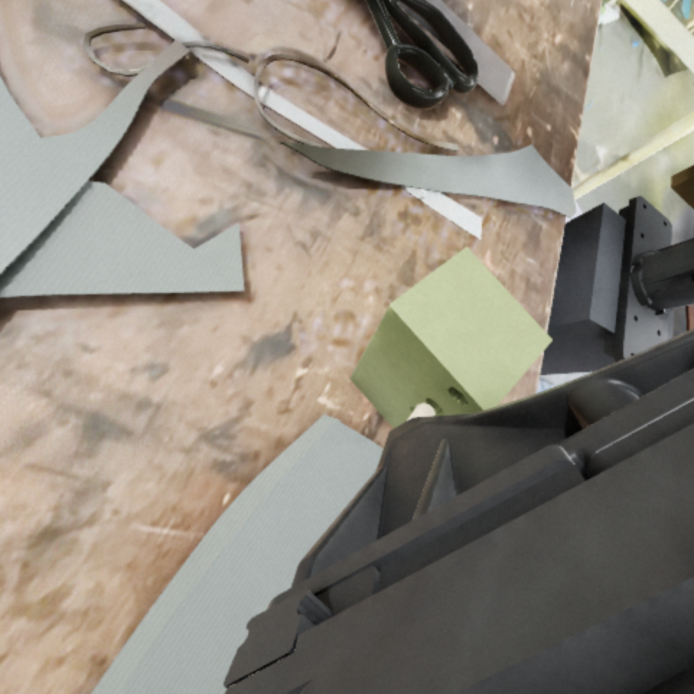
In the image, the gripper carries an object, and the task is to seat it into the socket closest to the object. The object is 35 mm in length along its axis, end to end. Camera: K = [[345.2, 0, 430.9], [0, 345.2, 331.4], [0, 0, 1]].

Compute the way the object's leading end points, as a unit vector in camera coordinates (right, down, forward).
[0.43, -0.51, 0.75]
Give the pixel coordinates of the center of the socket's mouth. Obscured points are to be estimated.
(434, 406)
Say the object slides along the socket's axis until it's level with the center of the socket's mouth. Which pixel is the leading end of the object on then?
(429, 406)
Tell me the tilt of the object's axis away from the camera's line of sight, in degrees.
52
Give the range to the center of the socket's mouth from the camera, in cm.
14.4 cm
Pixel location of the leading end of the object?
(427, 408)
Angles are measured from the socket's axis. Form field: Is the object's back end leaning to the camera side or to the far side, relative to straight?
The back end leans 19° to the camera side.
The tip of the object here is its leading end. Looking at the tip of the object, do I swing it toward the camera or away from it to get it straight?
Toward
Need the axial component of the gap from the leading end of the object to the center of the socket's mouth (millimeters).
1.4
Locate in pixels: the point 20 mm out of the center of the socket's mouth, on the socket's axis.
(399, 442)
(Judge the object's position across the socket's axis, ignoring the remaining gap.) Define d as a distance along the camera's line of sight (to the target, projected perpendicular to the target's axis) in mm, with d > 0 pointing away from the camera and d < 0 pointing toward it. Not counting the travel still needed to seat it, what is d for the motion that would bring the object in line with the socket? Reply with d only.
-3.8
